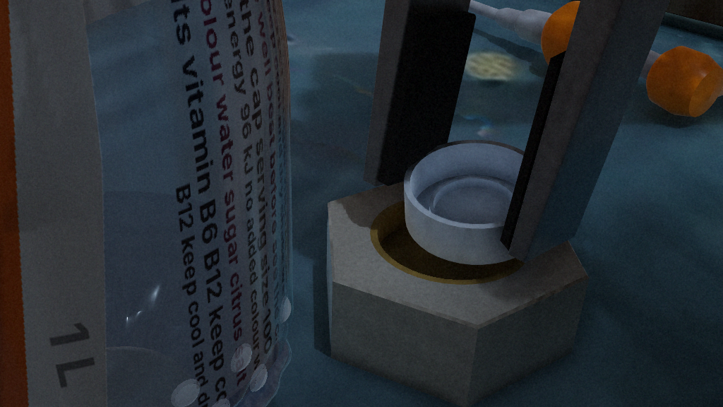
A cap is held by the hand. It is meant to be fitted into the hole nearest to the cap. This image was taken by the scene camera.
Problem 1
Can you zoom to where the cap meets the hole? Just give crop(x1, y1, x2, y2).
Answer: crop(270, 0, 650, 380)
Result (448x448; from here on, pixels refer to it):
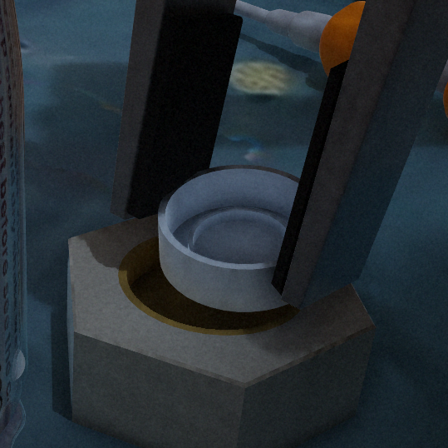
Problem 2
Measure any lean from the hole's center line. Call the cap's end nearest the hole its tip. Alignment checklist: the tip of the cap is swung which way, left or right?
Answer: right
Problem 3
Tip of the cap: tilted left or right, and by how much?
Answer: Right by 4°
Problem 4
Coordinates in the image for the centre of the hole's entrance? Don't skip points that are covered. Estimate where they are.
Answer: [212, 278]
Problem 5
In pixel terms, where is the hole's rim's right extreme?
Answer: [299, 289]
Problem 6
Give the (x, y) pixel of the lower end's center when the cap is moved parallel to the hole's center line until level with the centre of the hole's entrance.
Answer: [238, 279]
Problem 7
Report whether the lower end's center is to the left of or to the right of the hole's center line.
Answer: Right
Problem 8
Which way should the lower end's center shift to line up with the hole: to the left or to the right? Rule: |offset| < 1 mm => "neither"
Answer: Left
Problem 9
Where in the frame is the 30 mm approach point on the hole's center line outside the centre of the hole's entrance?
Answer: [227, 150]
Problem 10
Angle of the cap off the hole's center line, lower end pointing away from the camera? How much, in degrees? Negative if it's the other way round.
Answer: 10
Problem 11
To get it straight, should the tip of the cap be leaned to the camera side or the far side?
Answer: Lean it 10° to the camera side.
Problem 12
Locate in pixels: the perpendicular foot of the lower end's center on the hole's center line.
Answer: [214, 257]
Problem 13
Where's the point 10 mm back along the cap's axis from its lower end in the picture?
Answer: [242, 221]
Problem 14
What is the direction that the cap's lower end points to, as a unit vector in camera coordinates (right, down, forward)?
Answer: [0.07, 0.77, 0.63]
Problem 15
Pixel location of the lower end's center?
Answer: [240, 258]
